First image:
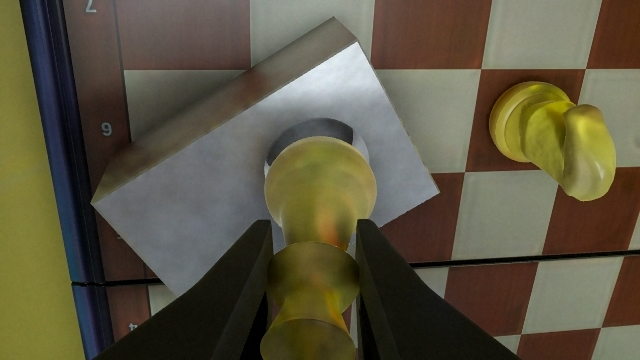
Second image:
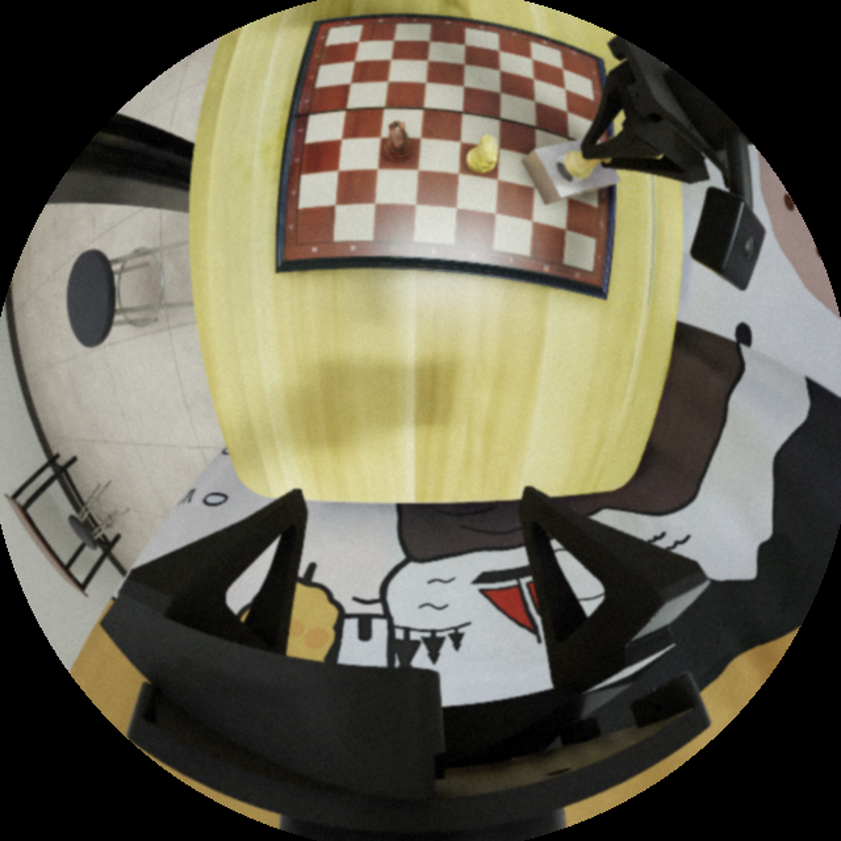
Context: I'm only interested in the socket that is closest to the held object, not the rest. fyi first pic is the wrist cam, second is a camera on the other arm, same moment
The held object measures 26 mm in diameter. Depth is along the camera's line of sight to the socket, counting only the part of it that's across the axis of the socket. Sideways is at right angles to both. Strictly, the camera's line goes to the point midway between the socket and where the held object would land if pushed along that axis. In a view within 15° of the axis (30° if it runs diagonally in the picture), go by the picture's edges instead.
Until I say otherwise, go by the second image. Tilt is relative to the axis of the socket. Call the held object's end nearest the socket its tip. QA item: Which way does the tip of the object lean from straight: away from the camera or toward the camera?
The tip leans 14° toward the camera.

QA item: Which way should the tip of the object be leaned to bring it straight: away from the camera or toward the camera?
The tip should be leaned 14° away from the camera.

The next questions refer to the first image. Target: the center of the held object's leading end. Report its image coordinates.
[321, 179]

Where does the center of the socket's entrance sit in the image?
[317, 168]

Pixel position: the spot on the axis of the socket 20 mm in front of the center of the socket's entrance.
[331, 204]

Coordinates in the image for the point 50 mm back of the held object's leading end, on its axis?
[308, 348]

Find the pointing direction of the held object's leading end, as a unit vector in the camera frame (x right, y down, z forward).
[0.05, -0.56, 0.83]

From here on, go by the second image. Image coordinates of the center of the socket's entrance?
[570, 168]

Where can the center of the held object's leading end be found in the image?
[574, 166]

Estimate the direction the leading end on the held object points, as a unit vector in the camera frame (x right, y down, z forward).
[-0.23, -0.30, 0.92]

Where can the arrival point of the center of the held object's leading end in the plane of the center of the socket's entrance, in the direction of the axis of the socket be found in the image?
[570, 168]

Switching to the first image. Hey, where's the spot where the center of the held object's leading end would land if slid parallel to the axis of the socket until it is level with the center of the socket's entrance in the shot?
[316, 166]

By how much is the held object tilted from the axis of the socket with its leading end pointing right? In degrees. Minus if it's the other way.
+14

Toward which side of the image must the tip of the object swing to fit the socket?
Left
